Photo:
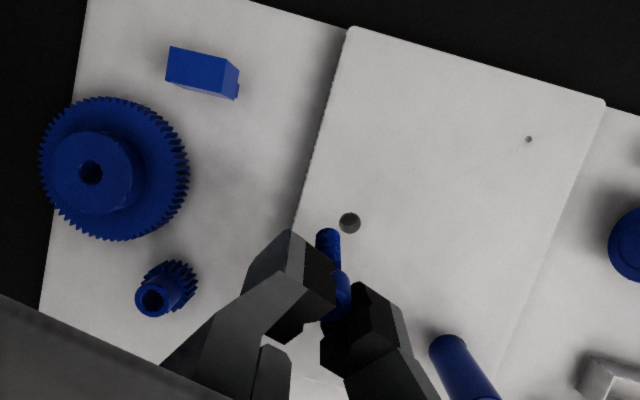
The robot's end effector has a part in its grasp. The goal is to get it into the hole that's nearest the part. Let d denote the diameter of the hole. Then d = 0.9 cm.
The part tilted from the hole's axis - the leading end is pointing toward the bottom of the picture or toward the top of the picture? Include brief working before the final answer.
Leading end at [327, 237]
10 mm back along its center line: [327, 257]
If it were straight, that would be at [327, 245]
The difference has a component of 12.5 px toward the bottom of the picture
At about 3.2 px/mm, that's 12.5 / 3.2 = 3.9 mm
Its rear end leans asin(3.9 / 10) = 23° that way, so its leading end points toward the top of the picture
Answer: Up

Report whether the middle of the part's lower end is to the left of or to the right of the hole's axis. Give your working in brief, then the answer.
Leading end at [327, 237], hole at [349, 223]
Gap along the axis ≈ 29.0 mm
Pushed straight in, it lands at [328, 218]
Its miss has a component of 21.5 px to the left
Scale that way ≈ 2.38 px/mm
Offset = 21.5 / 2.38 = 9.0 mm
Answer: Left

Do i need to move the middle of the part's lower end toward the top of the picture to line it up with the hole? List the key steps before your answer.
Leading end at [327, 237], hole at [349, 223]
Gap along the axis ≈ 29.0 mm
Pushed straight in, it lands at [328, 218]
Its miss has a component of 4.1 px toward the top of the picture
Scale that way ≈ 2.33 px/mm
Offset = 4.1 / 2.33 = 1.8 mm
Answer: No
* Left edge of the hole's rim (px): [339, 223]
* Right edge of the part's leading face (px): [340, 237]
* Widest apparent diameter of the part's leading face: 25 px
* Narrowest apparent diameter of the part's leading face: 19 px
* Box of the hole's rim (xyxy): [339, 212, 360, 233]
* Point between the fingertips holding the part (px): [326, 279]
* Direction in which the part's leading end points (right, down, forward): [0.03, -0.52, 0.85]
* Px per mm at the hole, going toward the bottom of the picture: 2.3
